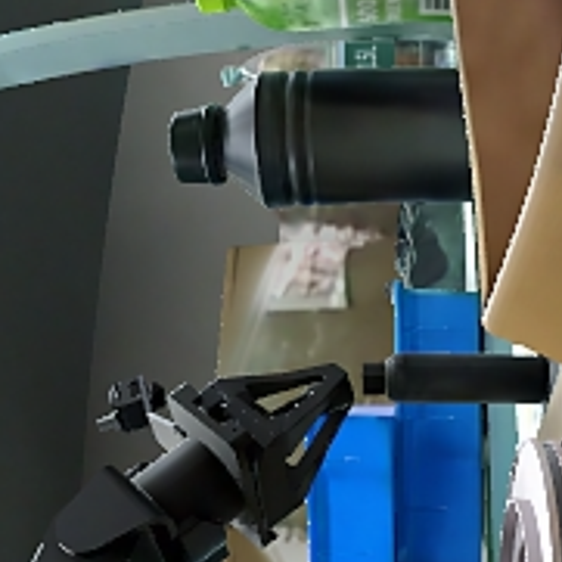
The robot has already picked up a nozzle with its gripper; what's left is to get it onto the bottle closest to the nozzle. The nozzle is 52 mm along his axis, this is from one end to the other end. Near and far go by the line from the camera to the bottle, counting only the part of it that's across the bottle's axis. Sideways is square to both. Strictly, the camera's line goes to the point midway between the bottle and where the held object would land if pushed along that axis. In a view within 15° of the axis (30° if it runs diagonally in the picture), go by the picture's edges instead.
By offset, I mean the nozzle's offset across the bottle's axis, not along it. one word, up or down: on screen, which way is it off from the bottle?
down
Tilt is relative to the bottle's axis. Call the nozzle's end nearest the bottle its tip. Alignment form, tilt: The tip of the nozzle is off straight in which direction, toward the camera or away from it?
The tip is off straight by 19° away from the camera.
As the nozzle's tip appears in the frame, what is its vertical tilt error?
Tip tilted up
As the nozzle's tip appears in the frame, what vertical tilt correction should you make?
Tip tilted down
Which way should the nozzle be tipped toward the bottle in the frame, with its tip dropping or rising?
dropping
